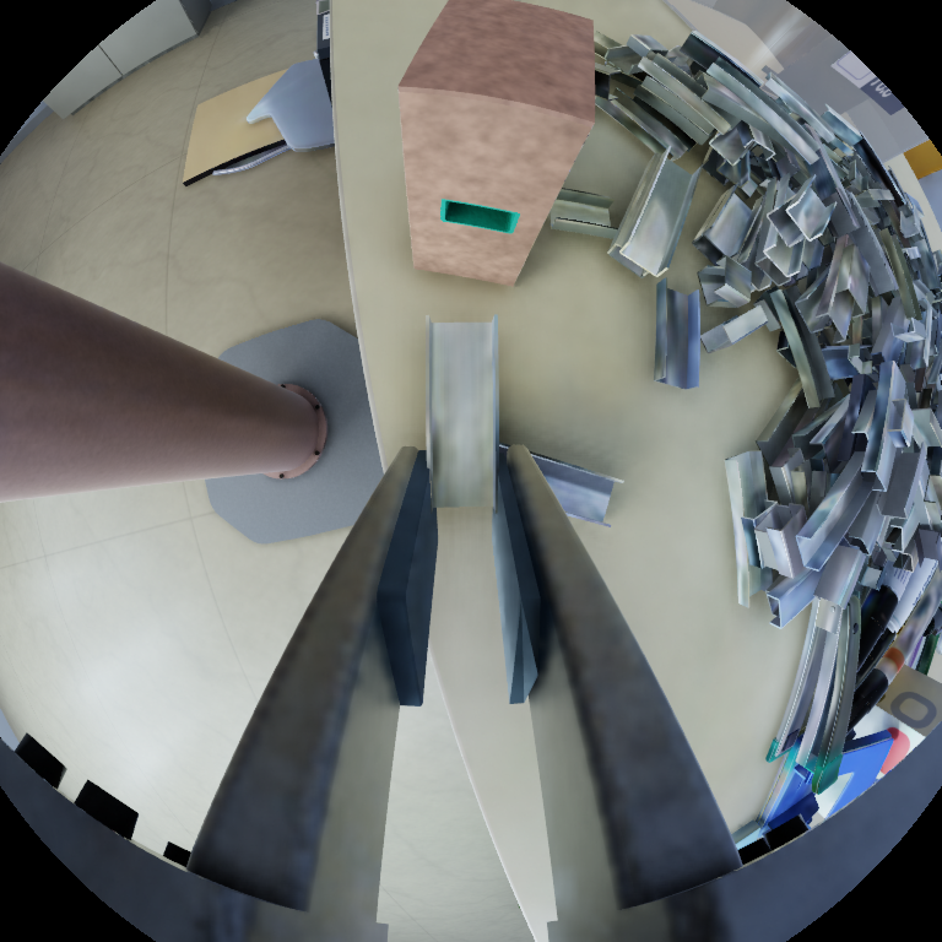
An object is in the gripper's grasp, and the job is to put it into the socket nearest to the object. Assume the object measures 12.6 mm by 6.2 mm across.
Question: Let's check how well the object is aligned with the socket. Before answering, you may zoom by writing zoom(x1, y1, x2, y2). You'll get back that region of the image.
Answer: zoom(110, 40, 640, 570)
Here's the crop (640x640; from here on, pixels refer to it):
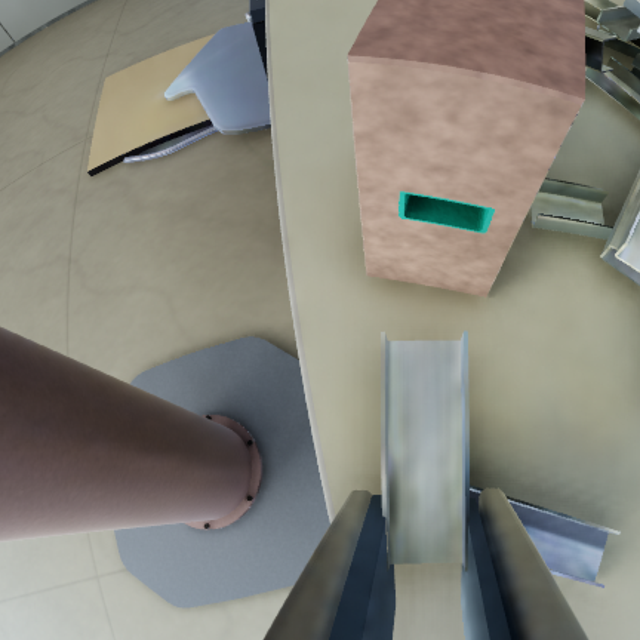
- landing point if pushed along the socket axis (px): (449, 212)
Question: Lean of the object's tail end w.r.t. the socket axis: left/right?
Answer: right
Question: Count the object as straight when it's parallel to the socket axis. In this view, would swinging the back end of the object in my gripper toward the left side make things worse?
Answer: No
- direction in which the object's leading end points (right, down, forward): [-0.01, -0.99, -0.12]
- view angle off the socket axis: 55°
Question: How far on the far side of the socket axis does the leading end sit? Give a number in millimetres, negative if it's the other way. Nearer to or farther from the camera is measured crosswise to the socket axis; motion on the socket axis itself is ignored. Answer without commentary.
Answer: -0.3
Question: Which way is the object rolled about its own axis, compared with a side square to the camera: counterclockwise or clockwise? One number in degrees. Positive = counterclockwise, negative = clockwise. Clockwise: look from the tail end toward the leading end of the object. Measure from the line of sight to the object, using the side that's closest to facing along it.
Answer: 0
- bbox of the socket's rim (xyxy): [403, 193, 489, 231]
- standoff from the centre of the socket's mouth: 23.7 mm
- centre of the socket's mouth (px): (444, 212)
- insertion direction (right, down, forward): [0.17, -0.99, -0.03]
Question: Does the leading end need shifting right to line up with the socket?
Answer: no
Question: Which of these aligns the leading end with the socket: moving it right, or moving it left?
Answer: left
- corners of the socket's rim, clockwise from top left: (405, 193), (489, 209), (481, 231), (403, 217)
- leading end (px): (424, 336)
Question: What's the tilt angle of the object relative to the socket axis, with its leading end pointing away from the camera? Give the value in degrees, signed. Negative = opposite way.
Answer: -5
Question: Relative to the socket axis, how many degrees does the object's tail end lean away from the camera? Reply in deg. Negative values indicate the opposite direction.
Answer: 5
